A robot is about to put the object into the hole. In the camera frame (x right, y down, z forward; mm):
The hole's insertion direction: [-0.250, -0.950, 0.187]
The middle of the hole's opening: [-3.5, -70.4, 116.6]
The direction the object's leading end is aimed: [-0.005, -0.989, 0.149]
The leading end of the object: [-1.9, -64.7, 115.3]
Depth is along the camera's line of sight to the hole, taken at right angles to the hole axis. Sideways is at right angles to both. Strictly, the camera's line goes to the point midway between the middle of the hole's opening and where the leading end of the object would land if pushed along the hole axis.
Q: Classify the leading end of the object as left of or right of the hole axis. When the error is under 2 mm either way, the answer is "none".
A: none
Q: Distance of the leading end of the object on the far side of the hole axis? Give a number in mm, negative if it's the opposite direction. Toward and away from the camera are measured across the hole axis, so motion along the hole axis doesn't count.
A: -0.1
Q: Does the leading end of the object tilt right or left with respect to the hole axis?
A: right
